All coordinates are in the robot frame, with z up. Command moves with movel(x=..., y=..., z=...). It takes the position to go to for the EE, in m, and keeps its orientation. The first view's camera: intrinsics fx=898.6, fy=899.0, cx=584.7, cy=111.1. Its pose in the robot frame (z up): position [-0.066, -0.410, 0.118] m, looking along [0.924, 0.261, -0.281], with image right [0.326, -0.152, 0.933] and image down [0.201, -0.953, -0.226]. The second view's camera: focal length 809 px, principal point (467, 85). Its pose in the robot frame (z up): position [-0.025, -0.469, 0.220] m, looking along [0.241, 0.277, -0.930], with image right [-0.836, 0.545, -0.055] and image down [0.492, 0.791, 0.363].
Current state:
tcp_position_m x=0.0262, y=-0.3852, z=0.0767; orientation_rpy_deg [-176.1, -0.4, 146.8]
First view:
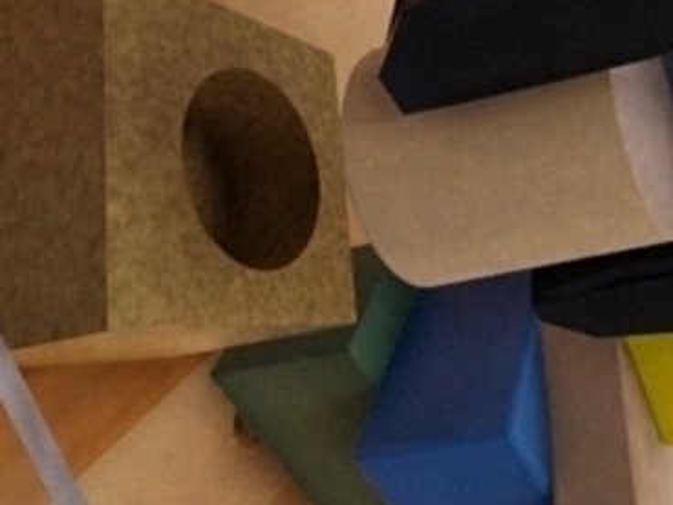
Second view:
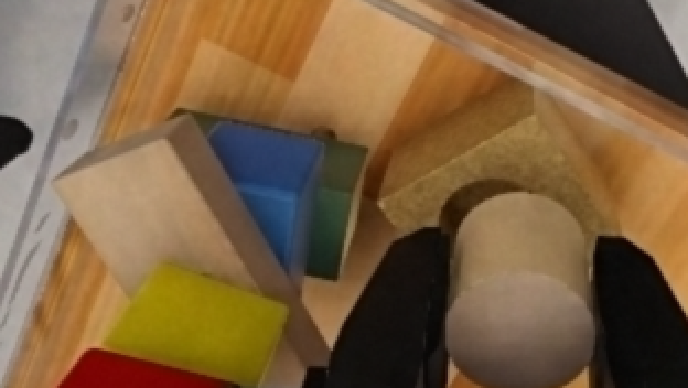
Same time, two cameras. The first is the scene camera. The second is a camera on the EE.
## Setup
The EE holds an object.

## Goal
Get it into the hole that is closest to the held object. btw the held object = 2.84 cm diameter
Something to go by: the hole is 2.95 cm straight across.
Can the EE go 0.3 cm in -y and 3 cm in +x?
movel(x=0.0562, y=-0.3882, z=0.0767)
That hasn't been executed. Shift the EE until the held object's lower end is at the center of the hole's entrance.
movel(x=0.0392, y=-0.3768, z=0.0455)
